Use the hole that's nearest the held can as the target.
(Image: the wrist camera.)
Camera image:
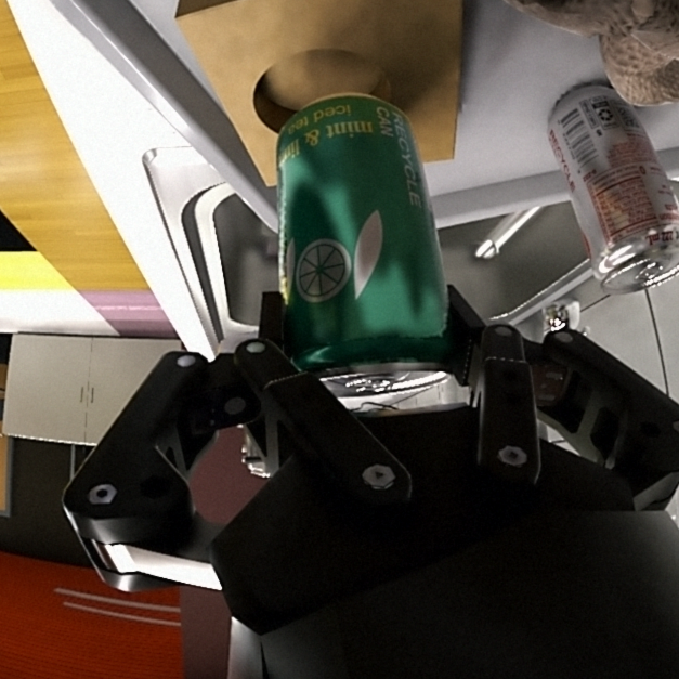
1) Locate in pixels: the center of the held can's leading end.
[344, 129]
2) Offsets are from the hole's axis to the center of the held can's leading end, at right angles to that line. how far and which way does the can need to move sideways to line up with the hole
7.7 mm left
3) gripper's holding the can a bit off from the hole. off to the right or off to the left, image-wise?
to the right
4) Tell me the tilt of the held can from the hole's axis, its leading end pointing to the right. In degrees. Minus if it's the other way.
0
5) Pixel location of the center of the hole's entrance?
[322, 100]
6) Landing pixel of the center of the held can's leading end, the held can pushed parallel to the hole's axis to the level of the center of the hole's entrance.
[340, 105]
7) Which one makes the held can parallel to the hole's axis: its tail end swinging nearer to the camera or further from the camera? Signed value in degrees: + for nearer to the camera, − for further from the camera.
0
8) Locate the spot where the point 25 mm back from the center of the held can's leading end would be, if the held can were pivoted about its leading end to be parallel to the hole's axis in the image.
[350, 178]
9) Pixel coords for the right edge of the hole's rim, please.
[390, 94]
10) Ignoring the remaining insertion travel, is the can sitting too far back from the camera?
Yes.
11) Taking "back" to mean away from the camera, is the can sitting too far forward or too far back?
too far back
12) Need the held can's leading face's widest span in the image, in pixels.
112 px
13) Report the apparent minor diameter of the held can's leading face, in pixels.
71 px
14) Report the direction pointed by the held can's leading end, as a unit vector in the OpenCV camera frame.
[-0.03, -0.92, 0.40]
